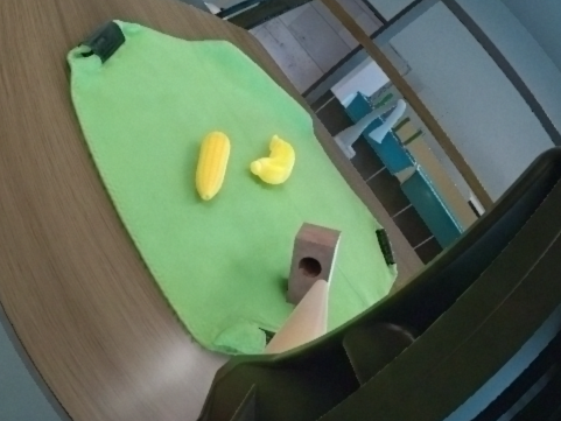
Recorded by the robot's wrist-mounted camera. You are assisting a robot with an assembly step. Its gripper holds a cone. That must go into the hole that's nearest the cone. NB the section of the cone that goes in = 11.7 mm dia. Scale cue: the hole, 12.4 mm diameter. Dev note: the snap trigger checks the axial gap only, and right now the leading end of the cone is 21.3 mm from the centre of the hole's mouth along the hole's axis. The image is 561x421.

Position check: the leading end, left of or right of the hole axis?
Right

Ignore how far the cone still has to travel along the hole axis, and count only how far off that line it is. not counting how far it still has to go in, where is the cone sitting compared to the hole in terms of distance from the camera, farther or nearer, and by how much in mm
nearer, 10.4 mm

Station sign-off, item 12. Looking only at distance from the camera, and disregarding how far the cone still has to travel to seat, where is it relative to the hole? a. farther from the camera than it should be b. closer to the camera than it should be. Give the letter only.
b

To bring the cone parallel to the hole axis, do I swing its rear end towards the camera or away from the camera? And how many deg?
Towards, 16°

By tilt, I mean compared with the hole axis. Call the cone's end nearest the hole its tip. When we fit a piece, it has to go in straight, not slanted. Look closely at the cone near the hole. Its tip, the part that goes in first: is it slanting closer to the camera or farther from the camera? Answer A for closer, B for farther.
A
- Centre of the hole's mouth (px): [309, 267]
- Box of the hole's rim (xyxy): [298, 257, 321, 277]
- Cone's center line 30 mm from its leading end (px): [302, 336]
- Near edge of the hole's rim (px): [313, 258]
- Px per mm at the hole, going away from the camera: 1.6
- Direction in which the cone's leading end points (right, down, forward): [0.27, -0.55, 0.79]
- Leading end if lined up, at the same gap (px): [299, 291]
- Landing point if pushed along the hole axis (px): [331, 257]
